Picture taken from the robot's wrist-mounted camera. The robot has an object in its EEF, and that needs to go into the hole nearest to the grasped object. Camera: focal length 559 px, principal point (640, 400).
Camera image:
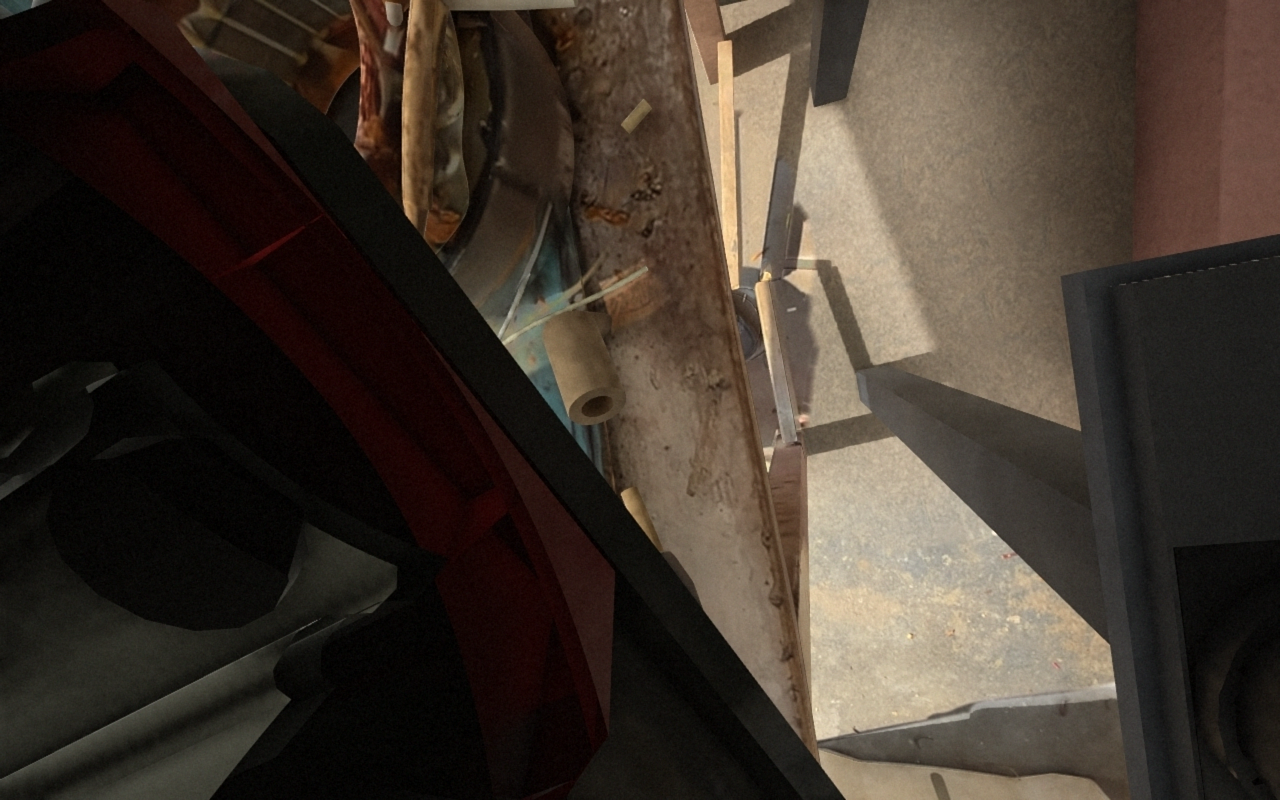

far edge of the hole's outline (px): (601, 415)
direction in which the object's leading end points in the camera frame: [-0.37, -0.82, 0.43]
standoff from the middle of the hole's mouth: 27 mm
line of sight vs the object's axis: 73°
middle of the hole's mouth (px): (597, 406)
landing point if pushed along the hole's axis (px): (597, 406)
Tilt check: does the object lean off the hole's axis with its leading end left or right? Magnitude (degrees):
left, 2°
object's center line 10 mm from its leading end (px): (644, 527)
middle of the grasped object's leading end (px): (629, 490)
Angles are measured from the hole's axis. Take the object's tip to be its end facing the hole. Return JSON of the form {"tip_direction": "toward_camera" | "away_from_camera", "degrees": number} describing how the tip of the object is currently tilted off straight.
{"tip_direction": "toward_camera", "degrees": 7}
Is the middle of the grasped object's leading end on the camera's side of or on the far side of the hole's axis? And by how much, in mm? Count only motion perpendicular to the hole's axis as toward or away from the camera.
0 mm
